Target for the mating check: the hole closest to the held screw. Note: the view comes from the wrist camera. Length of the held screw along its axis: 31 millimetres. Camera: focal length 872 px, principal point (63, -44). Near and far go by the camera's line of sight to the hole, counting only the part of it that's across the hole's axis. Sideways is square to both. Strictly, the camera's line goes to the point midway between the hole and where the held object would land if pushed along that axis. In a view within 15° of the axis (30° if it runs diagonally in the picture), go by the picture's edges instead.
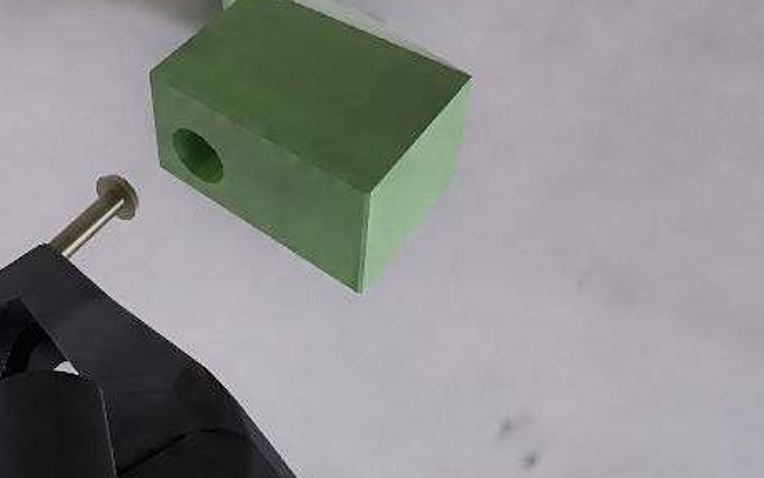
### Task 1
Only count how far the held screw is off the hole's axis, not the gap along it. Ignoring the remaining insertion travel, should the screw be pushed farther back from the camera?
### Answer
No.
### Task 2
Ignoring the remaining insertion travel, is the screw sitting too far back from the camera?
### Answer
Yes.
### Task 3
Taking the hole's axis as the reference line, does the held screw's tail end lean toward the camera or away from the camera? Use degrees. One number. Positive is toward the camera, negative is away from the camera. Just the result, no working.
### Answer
8
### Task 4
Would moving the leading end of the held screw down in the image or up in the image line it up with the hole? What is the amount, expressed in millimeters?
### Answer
Down, 5 mm
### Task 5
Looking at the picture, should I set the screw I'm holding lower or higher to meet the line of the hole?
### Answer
lower
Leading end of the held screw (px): (124, 190)
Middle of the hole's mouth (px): (197, 156)
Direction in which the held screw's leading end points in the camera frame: [0.67, -0.41, 0.62]
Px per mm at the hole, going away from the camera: 2.5
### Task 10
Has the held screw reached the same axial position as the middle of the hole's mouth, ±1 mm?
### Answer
No
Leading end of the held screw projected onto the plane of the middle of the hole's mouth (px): (166, 153)
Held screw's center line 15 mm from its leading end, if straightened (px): (72, 237)
